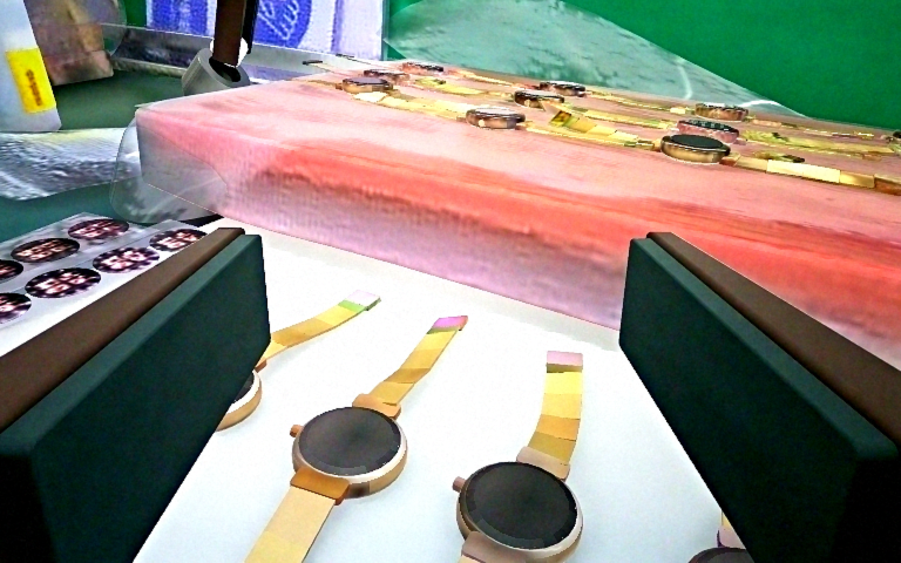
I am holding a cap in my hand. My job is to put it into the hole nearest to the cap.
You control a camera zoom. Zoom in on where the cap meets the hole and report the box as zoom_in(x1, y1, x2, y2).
zoom_in(150, 20, 270, 140)
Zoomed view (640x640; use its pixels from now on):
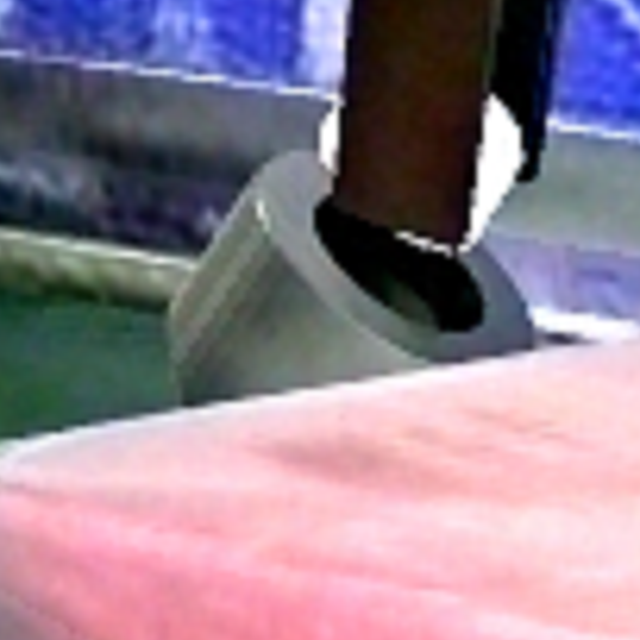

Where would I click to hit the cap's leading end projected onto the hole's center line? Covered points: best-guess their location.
(434, 214)

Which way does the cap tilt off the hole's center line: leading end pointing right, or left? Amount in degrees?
Left, 1°

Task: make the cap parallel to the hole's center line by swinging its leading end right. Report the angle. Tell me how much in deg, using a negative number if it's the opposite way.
1

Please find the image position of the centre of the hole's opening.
(400, 263)

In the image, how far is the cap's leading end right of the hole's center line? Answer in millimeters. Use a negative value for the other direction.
-7

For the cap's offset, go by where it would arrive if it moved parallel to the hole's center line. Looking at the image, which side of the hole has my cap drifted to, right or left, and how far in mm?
Left, 7 mm

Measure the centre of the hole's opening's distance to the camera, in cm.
62.0 cm

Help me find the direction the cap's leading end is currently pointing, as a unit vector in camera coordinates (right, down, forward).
[-0.69, 0.56, 0.46]

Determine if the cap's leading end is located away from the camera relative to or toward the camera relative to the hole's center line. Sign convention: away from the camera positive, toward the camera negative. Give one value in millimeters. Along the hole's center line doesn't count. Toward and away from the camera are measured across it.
1

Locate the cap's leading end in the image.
(398, 186)

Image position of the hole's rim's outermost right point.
(482, 323)

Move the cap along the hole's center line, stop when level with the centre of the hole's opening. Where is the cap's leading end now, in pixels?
(365, 235)
